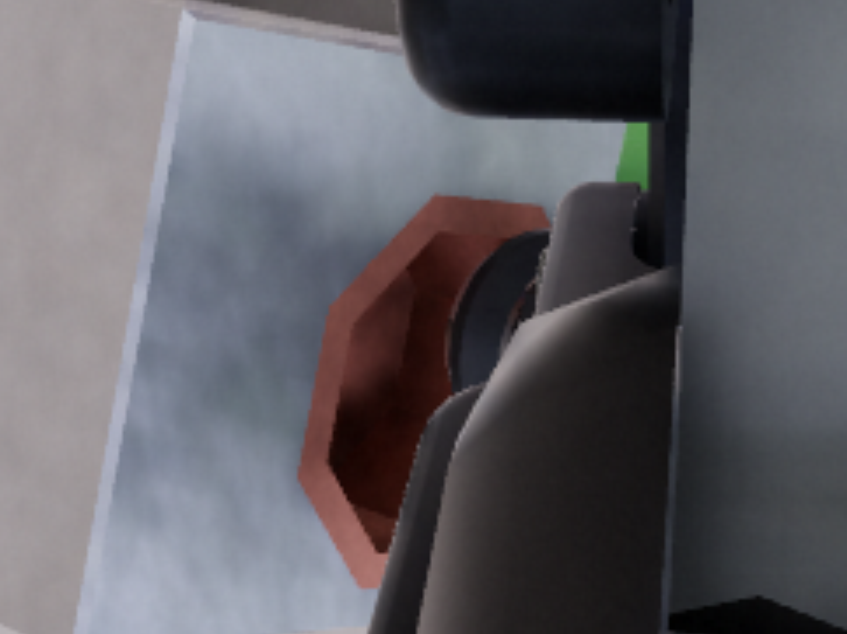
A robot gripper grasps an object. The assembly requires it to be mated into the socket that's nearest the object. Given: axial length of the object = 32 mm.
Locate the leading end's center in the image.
(507, 329)
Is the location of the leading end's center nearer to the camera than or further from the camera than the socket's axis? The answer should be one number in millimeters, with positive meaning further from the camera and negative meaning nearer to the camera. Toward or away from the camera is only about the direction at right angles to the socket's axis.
3.4
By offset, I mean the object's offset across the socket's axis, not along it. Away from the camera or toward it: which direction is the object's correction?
Toward the camera.
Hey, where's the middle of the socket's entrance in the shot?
(452, 394)
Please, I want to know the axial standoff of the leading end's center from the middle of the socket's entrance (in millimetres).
0.6 mm
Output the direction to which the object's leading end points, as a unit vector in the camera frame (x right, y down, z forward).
[-0.73, -0.23, 0.64]
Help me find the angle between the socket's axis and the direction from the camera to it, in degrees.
50°
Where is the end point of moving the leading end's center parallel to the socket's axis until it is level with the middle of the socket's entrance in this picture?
(502, 327)
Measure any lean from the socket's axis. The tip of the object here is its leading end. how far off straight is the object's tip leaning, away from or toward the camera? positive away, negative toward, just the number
+4°
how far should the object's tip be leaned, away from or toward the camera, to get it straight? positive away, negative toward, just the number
-4°
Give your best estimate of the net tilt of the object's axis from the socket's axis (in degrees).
4°
